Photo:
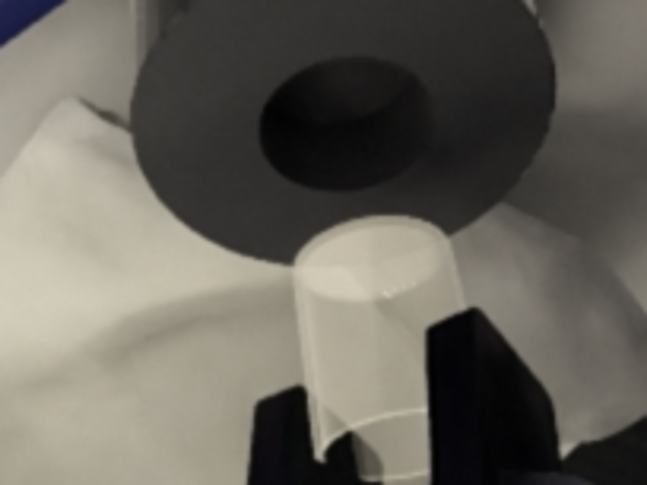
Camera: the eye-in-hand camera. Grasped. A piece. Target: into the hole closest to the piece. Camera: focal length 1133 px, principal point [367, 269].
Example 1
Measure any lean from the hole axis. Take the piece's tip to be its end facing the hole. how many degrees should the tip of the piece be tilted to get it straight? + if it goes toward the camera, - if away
-11°
